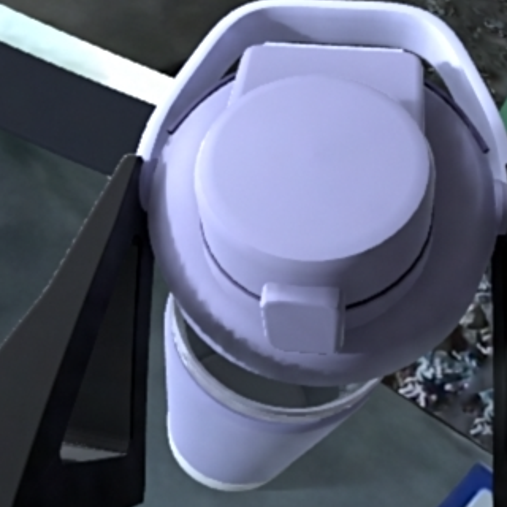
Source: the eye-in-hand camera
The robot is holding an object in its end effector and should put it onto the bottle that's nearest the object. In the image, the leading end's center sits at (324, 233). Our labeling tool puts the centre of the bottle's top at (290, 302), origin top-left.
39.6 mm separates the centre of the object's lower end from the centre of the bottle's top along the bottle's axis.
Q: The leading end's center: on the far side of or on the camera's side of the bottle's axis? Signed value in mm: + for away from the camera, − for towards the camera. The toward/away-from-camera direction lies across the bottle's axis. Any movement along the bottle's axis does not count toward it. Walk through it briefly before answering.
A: Leading end at (324, 233), bottle at (290, 302)
Gap along the axis ≈ 39.6 mm
Pushed straight on, it lands at (293, 302)
Its miss has a component of 0.9 px away from the camera
Scale that way ≈ 3.26 px/mm
Offset = 0.9 / 3.26 = 0.3 mm
=> 0.3
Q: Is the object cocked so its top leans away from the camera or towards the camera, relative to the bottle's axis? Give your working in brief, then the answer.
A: Leading end at (324, 233)
30 mm back along its center line: (321, 153)
If it were straight, that would be at (358, 153)
The difference has a component of 11.3 px towards the camera
At about 4.27 px/mm, that's 11.3 / 4.27 = 2.6 mm
Its top leans asin(2.6 / 30) = 5° that way, so its leading end points away from the camera
=> towards
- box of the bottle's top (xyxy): [171, 203, 405, 416]
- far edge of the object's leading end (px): (369, 118)
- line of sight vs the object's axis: 29 degrees
